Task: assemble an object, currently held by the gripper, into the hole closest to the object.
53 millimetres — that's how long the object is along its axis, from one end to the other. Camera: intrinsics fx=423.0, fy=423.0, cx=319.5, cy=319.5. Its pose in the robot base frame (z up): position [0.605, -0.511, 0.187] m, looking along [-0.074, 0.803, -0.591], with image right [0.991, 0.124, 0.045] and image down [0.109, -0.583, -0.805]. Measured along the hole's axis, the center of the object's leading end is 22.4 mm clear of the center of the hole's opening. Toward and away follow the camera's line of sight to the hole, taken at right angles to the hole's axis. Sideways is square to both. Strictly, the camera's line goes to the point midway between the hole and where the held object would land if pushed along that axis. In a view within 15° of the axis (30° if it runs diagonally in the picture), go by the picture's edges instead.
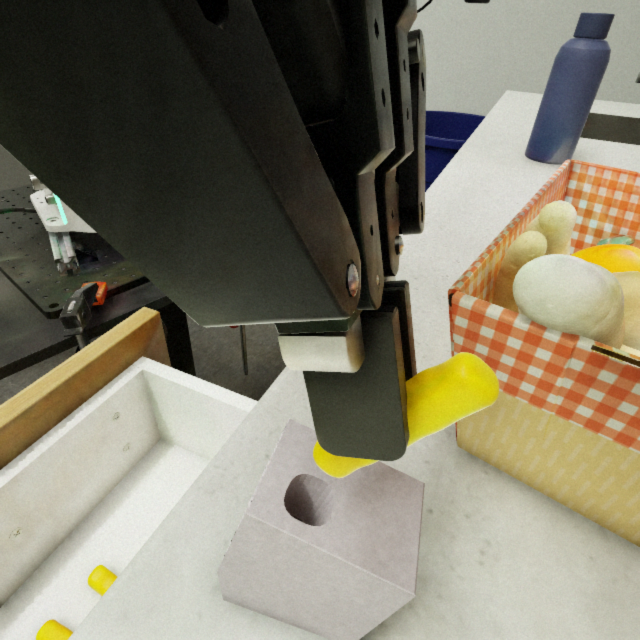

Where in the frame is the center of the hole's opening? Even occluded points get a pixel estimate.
(310, 499)
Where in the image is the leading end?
(327, 457)
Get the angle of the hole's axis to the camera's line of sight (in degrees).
33
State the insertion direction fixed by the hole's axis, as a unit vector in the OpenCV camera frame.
[-0.33, 0.74, 0.59]
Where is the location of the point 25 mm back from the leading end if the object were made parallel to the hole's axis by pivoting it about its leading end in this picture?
(360, 402)
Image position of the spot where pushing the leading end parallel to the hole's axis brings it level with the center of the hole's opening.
(302, 496)
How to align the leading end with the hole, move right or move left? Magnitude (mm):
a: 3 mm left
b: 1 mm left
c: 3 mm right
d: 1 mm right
c
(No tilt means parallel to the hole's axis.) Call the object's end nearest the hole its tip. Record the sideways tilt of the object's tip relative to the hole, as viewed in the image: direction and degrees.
Left, 21°
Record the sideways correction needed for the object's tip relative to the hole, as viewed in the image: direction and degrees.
Right, 21°
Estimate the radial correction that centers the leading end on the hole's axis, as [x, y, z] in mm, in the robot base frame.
[2.5, -0.2, -0.8]
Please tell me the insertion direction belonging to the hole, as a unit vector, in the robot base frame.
[-0.29, 0.00, -0.96]
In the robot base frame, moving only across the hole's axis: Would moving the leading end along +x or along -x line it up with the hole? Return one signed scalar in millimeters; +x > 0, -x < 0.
3
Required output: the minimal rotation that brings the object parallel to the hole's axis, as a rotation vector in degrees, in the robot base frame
[-3, -21, 1]
